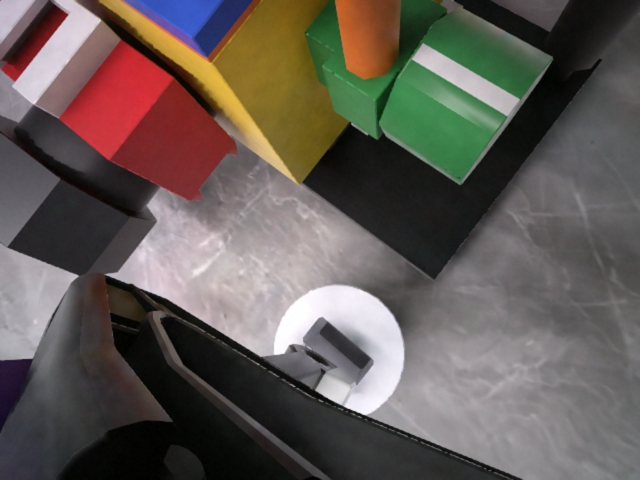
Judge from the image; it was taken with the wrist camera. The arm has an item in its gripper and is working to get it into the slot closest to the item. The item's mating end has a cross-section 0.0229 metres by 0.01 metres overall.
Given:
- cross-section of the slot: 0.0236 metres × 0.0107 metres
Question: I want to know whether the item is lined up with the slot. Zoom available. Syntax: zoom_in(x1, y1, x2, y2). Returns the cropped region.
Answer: zoom_in(220, 280, 400, 460)
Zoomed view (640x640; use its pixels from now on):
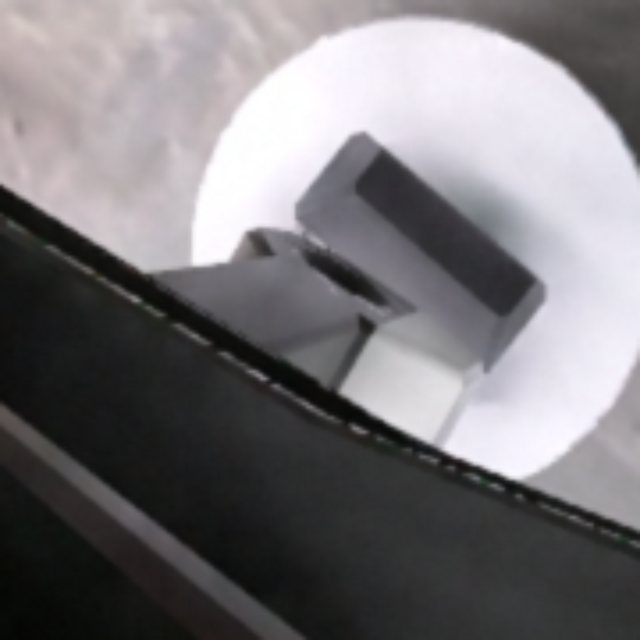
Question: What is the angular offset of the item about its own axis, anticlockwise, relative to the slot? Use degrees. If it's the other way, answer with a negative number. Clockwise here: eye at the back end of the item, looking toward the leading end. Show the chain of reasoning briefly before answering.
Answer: Across its leading end, its midline runs from [296, 291] to [426, 379]
Matched to the slot, that would run from [303, 281] to [419, 389]
So it's rolled about 9° anticlockwise
=> 9
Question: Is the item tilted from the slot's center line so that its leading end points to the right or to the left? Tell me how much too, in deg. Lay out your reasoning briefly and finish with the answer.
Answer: Leading end at [360, 334]
10 mm back along its center line: [332, 345]
If it were straight, that would be at [341, 353]
The difference has a component of 9.4 px to the left
At about 11.7 px/mm, that's 9.4 / 11.7 = 0.8 mm
Its back end leans asin(0.8 / 10) = 5° that way, so its leading end points to the right
=> right, 5°
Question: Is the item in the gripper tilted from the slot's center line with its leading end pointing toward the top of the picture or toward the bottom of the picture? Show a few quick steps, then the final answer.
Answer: Leading end at [360, 334]
10 mm back along its center line: [332, 345]
If it were straight, that would be at [341, 353]
The difference has a component of 8.3 px toward the top of the picture
At about 12.37 px/mm, that's 8.3 / 12.37 = 0.7 mm
Its back end leans asin(0.7 / 10) = 4° that way, so its leading end points toward the bottom of the picture
=> down
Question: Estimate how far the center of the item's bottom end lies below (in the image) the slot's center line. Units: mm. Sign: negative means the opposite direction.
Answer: 7.0
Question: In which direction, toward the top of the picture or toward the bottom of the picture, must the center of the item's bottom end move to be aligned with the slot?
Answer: up
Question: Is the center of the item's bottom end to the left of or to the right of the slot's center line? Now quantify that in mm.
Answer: left, 4.9 mm
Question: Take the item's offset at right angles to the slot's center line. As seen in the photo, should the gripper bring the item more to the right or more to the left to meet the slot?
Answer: It should bring it more to the right.
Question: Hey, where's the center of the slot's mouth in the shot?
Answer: [418, 251]
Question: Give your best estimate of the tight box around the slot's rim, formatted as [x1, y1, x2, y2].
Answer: [288, 125, 553, 382]
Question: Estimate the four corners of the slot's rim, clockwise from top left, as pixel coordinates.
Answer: [358, 125], [553, 291], [480, 382], [288, 212]
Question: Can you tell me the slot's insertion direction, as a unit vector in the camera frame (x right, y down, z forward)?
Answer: [0.16, 0.16, 0.97]
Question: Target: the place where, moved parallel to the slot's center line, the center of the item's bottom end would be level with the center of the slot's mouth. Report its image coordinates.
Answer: [367, 327]
